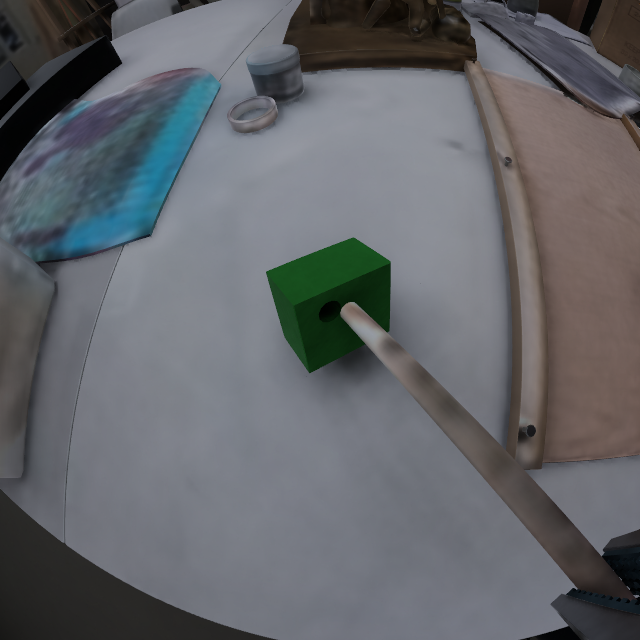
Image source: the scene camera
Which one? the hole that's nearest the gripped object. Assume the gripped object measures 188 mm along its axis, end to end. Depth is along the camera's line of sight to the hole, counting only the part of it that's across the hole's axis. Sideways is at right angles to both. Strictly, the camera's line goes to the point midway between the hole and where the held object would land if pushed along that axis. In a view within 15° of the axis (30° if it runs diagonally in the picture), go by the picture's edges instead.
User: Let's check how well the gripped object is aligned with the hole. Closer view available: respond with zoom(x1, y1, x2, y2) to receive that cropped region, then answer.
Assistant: zoom(300, 260, 410, 370)
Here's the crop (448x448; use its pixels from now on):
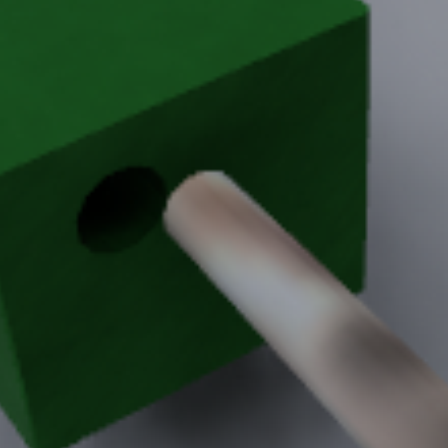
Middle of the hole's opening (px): (122, 210)
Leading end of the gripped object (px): (198, 205)
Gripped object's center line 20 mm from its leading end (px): (312, 321)
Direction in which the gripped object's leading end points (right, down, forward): [-0.48, -0.56, 0.67]
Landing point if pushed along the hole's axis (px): (169, 176)
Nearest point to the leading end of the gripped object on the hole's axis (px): (150, 240)
